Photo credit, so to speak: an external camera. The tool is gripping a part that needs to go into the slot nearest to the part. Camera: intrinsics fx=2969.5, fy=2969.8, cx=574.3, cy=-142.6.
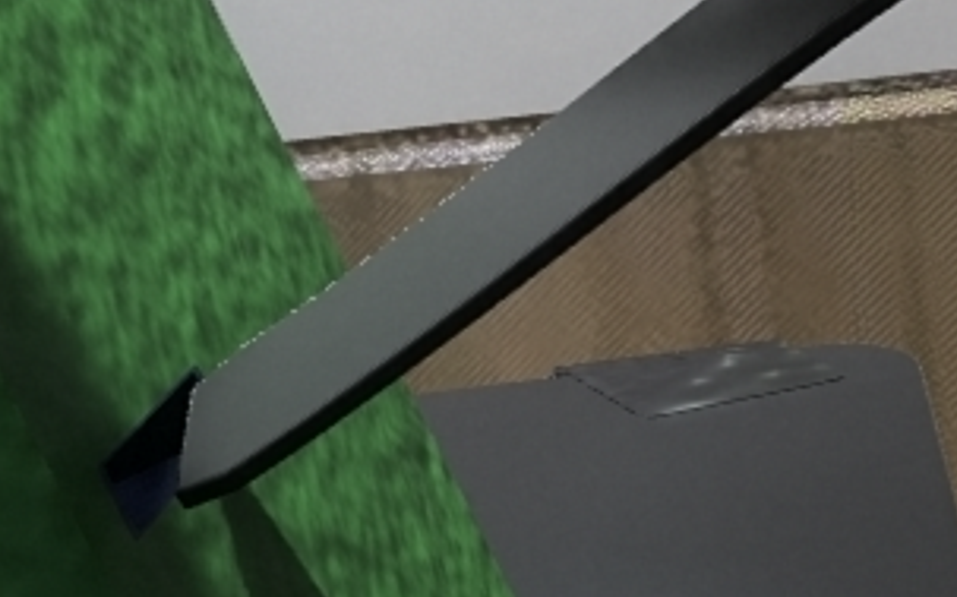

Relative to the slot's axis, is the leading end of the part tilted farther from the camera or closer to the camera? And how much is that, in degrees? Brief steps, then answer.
If it were straight, the part would be seen about 67° from end-on
It's seen about 69° from end-on
Its tail end leans 69 - 67 = 2° farther from the camera, so its leading end points closer to the camera
Final answer: 2° closer
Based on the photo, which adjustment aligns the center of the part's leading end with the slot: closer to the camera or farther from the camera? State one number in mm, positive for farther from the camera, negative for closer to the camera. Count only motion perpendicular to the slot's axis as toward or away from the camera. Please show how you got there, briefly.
Leading end at (189, 449), slot at (167, 448)
Gap along the axis ≈ 0.9 mm
Pushed straight in, it lands at (173, 456)
Its miss has a component of 2.3 px farther from the camera
Scale that way ≈ 8.69 px/mm
Offset = 2.3 / 8.69 = 0.3 mm
Final answer: -0.3
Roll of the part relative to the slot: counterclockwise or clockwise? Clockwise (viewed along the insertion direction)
counterclockwise
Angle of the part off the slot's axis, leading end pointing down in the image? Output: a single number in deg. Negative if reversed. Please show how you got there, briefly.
Leading end at (189, 449)
30 mm back along its center line: (711, 96)
If it were straight, that would be at (758, 191)
The difference has a component of 106.2 px up in the image
At about 22.21 px/mm, that's 106.2 / 22.21 = 4.8 mm
Its tail end leans asin(4.8 / 30) = 9° that way, so its leading end points down in the image
Final answer: 9
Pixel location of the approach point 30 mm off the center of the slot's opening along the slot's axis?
(735, 190)
